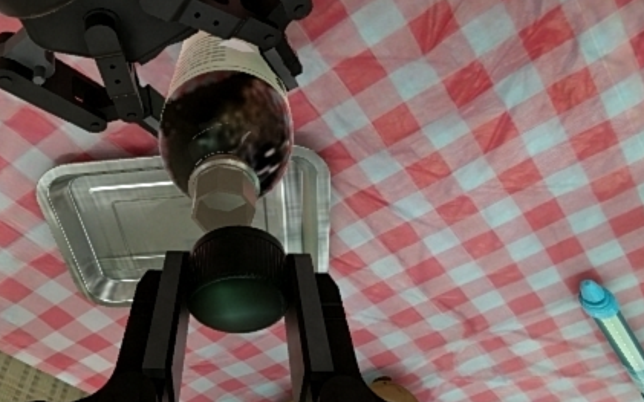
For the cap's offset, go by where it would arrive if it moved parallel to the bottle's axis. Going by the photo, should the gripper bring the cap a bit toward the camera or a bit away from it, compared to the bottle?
A bit away from the camera, 6.0 mm.
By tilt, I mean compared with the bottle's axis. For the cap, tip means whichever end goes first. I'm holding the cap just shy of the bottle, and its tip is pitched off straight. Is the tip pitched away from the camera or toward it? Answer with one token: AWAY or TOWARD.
TOWARD
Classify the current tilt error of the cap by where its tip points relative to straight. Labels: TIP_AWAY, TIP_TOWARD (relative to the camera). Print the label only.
TIP_TOWARD
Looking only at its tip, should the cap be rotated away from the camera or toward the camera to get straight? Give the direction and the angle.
Away from the camera, 3°
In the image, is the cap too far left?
No
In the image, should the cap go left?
Yes
